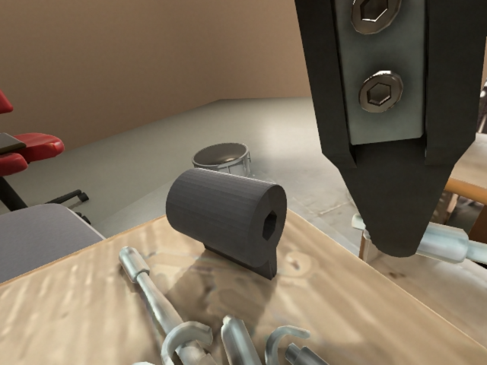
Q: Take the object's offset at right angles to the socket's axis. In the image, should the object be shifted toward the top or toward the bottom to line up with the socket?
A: Toward the bottom
